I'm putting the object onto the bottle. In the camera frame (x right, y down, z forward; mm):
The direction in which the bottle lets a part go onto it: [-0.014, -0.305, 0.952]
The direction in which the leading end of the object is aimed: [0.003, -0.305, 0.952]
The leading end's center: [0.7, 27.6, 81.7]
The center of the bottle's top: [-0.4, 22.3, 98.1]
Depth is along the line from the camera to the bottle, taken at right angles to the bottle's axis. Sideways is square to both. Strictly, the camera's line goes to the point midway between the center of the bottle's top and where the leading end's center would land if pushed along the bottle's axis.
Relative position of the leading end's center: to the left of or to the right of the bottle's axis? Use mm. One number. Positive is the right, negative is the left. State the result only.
1
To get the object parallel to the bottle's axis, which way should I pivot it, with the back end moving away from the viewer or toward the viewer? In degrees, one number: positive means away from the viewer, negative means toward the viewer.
0
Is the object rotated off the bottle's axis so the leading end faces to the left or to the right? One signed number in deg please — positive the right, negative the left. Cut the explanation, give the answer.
1
